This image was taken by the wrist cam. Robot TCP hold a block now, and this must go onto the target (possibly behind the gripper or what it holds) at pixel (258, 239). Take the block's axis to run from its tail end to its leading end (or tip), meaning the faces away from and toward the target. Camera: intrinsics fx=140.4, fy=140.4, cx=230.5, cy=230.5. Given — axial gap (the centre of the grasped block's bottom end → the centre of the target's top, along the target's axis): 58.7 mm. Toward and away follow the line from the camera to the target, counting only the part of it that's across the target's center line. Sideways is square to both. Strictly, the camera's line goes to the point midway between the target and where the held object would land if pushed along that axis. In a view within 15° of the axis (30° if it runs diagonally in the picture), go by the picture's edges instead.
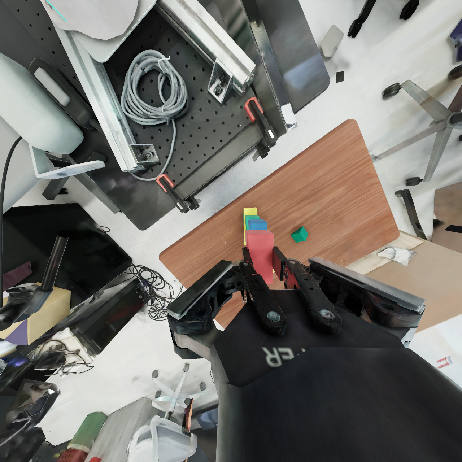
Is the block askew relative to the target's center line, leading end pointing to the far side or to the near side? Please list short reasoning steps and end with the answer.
If it were straight, the block would be seen about 26° from end-on
It's seen about 20° from end-on
Its tail end leans 26 - 20 = 6° to the near side, so its leading end points to the far side
Answer: Far side
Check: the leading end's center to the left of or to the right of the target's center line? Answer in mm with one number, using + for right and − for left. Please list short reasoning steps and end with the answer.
Leading end at [255, 251], target at [258, 239]
Gap along the axis ≈ 58.7 mm
Pushed straight on, it lands at [250, 237]
Its miss has a component of 6.6 px left
Scale that way ≈ 0.58 px/mm
Offset = 6.6 / 0.58 = 11.4 mm
Answer: -11.4
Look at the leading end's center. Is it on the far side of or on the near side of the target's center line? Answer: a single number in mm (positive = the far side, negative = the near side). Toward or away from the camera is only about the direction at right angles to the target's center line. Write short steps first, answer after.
Leading end at [255, 251], target at [258, 239]
Gap along the axis ≈ 58.7 mm
Pushed straight on, it lands at [250, 237]
Its miss has a component of 5.3 px to the near side
Scale that way ≈ 0.54 px/mm
Offset = 5.3 / 0.54 = 9.8 mm
Answer: -9.8
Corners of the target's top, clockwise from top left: [250, 222], [267, 222], [265, 255], [249, 255]
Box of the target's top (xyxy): [249, 222, 267, 255]
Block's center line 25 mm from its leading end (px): [259, 258]
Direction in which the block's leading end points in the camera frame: [0.01, -0.16, 0.99]
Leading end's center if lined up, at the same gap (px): [266, 254]
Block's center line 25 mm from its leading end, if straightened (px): [259, 260]
